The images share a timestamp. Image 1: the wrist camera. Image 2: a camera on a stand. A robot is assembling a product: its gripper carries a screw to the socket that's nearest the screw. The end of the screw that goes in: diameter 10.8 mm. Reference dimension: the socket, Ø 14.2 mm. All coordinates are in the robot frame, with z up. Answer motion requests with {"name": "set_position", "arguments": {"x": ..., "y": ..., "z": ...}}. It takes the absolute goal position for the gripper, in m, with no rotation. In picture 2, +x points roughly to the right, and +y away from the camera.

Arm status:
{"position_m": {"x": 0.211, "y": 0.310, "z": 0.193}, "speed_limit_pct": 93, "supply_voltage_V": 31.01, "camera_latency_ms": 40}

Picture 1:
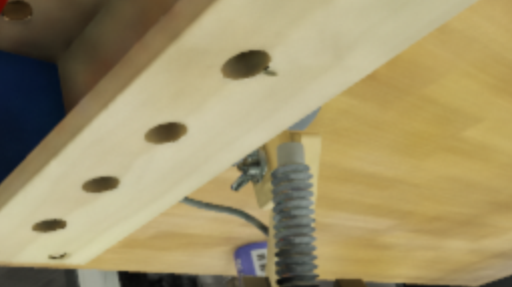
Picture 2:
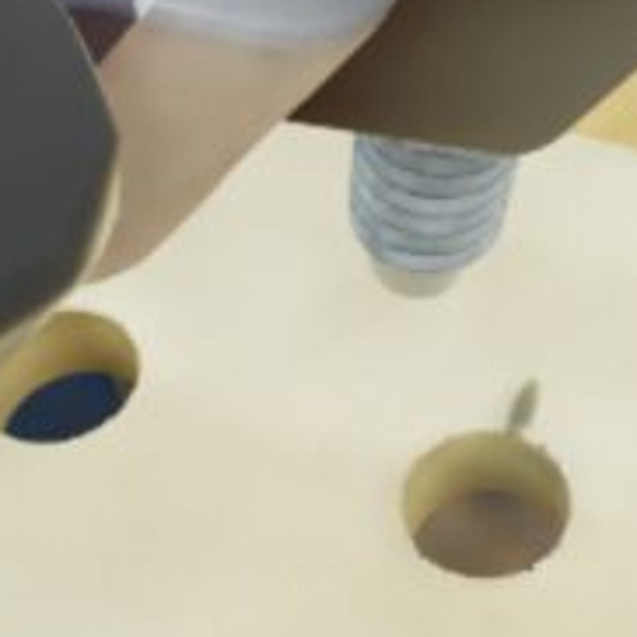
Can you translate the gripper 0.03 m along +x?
{"name": "set_position", "arguments": {"x": 0.241, "y": 0.310, "z": 0.193}}
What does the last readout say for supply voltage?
31.01 V
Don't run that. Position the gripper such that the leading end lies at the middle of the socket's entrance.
{"name": "set_position", "arguments": {"x": 0.216, "y": 0.306, "z": 0.165}}
